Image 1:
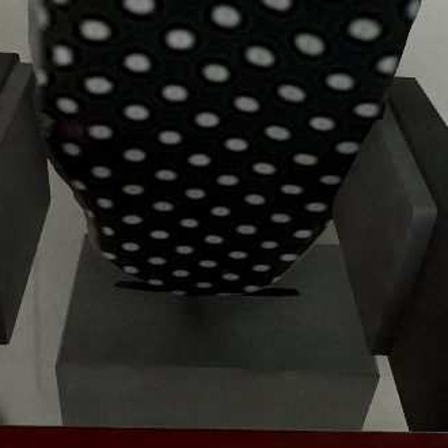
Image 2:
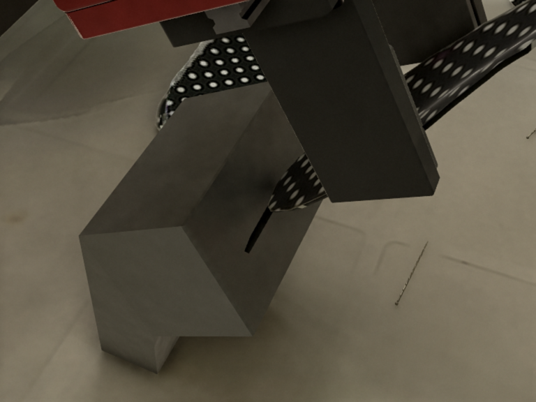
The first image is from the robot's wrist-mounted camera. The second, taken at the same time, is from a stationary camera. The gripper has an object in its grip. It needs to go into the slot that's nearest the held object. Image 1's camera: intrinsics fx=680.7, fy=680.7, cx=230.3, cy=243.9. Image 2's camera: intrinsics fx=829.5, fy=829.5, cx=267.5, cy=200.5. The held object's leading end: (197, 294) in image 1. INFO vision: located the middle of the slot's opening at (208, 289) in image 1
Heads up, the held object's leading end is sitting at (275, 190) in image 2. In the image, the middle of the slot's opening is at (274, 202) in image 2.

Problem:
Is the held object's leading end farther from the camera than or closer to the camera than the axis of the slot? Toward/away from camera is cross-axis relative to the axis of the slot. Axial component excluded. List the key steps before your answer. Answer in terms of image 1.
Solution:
Image 1: leading end at (197, 294), slot at (208, 289)
Image 2: leading end at (275, 190), slot at (274, 202)
Let g be the gap along the axis, d the offset away from image 1's camera, and s the offset to the right in image 1
s ≈ -2.6 mm
In image 1 it looks -1.5 mm out along the axis: 0.72 g + 0.7 d + 0.01 s = -1.5
In image 2 it looks -3.9 mm across the axis (down is positive): 0.82 d + 0.58 s = -3.9
Solving: g = 0.8 mm, d = -2.9 mm
Answer: closer
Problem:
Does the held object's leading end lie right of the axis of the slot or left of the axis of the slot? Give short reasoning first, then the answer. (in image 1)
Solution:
Leading end at (197, 294), slot at (208, 289)
Gap along the axis ≈ 0.7 mm
Pushed straight in, it lands at (197, 296)
Its miss has a component of 10.5 px left
Scale that way ≈ 4.0 px/mm
Offset = 10.5 / 4.0 = 2.6 mm
Answer: left
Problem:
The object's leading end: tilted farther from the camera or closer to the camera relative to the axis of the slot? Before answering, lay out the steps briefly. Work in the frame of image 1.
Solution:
If it were straight, the object would be seen about 45° from end-on
It's seen about 23° from end-on
Its tail end leans 45 - 23 = 22° closer to the camera, so its leading end points farther from the camera
Answer: farther
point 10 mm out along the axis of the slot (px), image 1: (210, 259)
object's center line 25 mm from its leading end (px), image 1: (200, 249)
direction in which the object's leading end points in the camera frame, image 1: [-0.07, 0.46, 0.89]
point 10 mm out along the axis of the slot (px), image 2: (300, 199)
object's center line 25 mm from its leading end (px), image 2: (325, 158)
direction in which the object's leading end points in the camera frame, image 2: [-0.60, 0.37, 0.71]
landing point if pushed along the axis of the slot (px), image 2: (273, 190)
